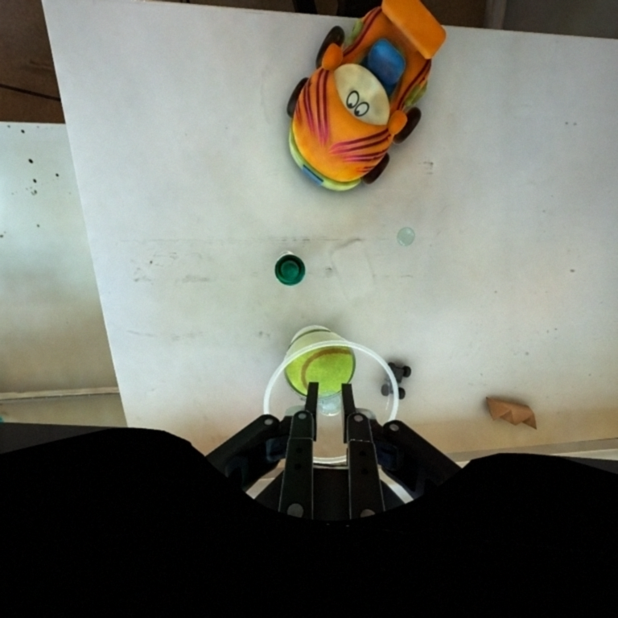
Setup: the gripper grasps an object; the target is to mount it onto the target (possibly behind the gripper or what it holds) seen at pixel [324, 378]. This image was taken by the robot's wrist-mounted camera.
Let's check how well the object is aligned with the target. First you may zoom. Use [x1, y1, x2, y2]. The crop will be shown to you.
[290, 360, 390, 460]
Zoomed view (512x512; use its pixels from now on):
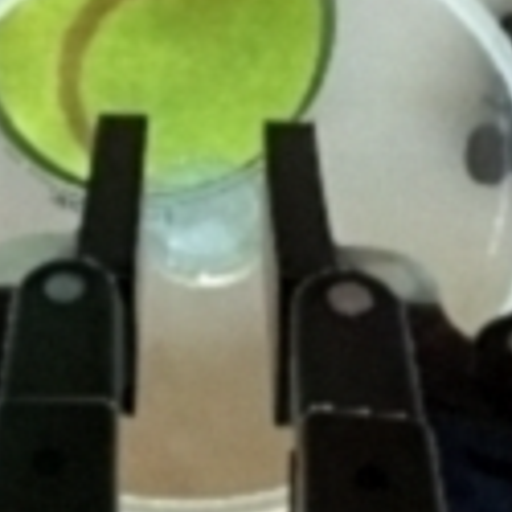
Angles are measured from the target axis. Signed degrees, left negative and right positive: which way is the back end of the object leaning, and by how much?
-10°
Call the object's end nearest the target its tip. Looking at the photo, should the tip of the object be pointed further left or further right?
It should be pointed further left.
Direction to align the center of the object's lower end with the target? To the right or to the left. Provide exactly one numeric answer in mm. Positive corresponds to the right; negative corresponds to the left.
1.2
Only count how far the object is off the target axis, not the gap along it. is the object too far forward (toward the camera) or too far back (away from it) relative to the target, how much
too far back, 3.3 mm
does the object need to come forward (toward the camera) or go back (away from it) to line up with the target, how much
forward, 3.3 mm
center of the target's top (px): [175, 97]
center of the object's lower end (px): [202, 209]
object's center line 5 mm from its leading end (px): [202, 230]
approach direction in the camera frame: [-0.10, -0.24, 0.97]
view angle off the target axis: 30 deg
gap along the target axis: 26.5 mm
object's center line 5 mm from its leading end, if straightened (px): [208, 229]
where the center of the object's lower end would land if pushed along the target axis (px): [173, 116]
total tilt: 10 deg
